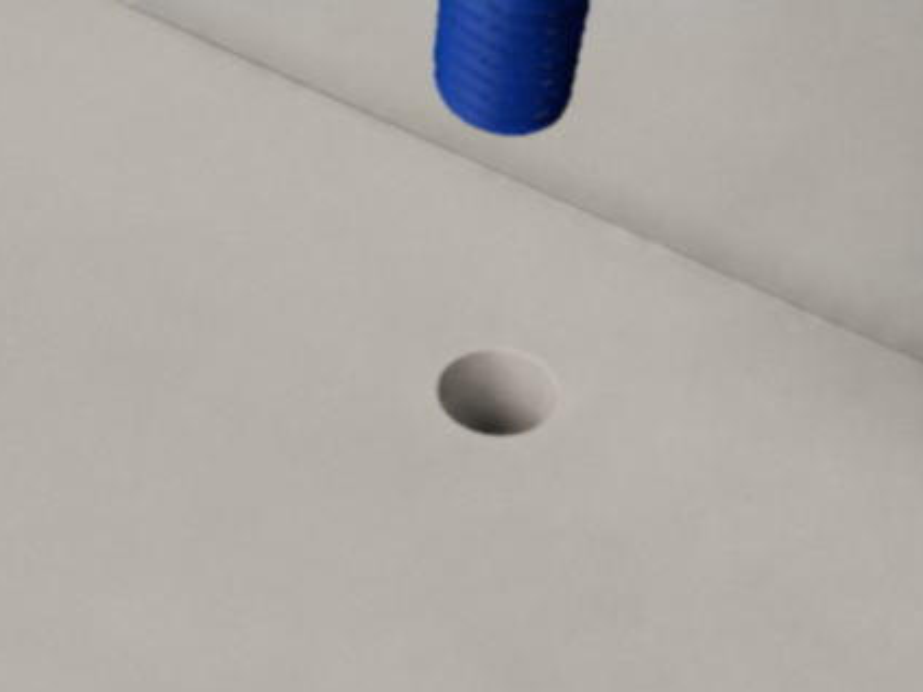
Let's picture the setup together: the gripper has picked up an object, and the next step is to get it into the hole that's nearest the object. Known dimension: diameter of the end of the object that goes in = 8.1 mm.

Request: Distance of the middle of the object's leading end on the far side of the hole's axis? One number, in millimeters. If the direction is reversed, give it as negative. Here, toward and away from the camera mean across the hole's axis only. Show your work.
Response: Lower end at (502, 81), hole at (498, 390)
Gap along the axis ≈ 30.7 mm
Pushed straight in, it lands at (507, 447)
Its miss has a component of 56.6 px nearer to the camera
Scale that way ≈ 9.58 px/mm
Offset = 56.6 / 9.58 = 5.9 mm
Final answer: -5.9

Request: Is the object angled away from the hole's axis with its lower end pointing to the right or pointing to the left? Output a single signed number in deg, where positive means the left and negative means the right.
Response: 7

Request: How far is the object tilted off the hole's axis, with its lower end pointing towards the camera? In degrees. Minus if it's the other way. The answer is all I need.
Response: -12

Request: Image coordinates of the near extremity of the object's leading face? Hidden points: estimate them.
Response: (501, 137)

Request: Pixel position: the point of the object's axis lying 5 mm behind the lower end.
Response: (512, 15)

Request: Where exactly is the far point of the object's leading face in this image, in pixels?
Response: (503, 26)

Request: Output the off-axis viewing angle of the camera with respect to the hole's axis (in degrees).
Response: 45

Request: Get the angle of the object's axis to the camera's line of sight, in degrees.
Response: 44
